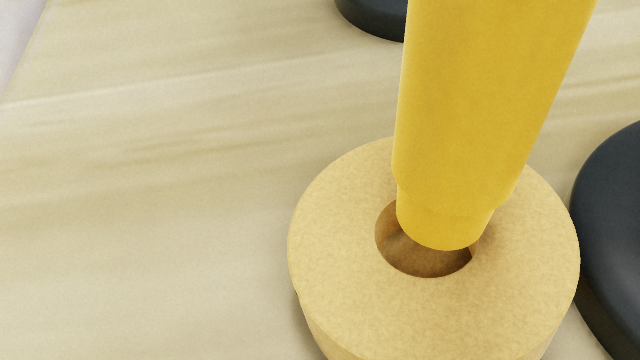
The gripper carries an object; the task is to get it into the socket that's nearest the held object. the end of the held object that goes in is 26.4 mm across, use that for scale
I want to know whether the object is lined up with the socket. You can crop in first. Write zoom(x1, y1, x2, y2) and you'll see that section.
zoom(260, 0, 620, 360)
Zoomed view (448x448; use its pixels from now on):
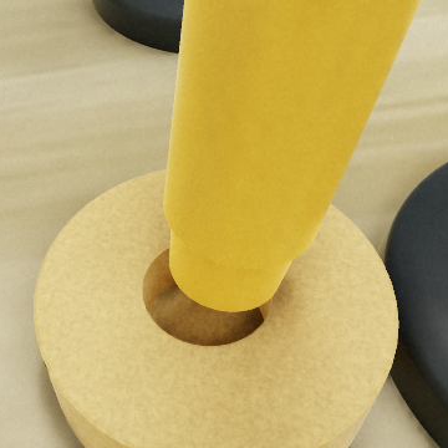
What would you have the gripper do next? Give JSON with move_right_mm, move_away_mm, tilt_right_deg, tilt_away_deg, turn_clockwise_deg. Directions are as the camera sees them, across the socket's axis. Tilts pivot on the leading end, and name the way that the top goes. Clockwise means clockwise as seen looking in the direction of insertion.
{"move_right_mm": -3.6, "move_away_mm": -2.8, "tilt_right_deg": -7, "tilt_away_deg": -4, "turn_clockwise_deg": 0}
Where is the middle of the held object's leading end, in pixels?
[224, 267]
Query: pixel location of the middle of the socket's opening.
[206, 289]
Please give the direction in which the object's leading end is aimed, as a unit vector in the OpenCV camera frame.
[0.01, 0.67, 0.74]
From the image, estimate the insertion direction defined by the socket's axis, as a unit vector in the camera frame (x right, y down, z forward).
[0.14, 0.63, 0.76]
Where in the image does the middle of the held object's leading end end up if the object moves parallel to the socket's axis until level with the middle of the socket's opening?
[223, 280]
